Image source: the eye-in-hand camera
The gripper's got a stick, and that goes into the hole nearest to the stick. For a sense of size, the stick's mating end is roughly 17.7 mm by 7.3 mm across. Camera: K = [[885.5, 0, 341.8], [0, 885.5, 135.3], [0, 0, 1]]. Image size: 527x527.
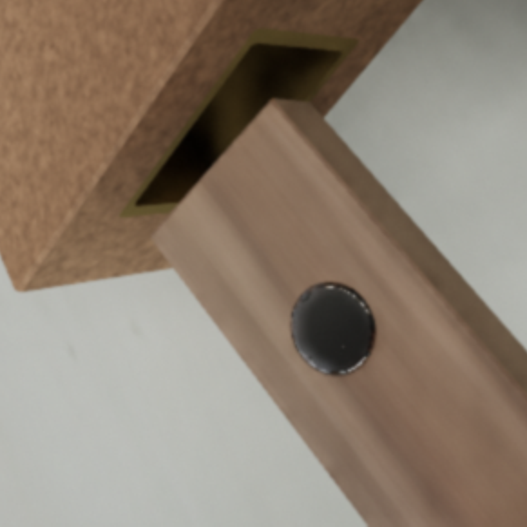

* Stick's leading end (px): (228, 167)
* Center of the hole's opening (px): (237, 129)
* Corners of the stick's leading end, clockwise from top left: (271, 96), (309, 100), (191, 227), (146, 235)
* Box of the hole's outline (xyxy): [132, 42, 344, 206]
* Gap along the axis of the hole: 4.0 mm
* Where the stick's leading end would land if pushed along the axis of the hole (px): (209, 134)
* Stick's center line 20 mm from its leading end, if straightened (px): (340, 355)
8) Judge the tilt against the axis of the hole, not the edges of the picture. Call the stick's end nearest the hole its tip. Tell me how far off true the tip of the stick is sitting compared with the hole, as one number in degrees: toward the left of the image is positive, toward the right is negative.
8°
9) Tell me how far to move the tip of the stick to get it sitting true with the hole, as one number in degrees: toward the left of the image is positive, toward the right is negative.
-8°
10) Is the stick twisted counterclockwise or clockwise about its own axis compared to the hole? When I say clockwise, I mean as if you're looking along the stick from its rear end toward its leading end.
Clockwise
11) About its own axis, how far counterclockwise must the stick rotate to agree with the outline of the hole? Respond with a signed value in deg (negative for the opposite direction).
+13
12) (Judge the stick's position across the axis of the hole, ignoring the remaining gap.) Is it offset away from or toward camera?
Toward
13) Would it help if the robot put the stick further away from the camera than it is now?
Yes
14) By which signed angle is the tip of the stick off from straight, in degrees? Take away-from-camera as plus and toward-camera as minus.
-7°
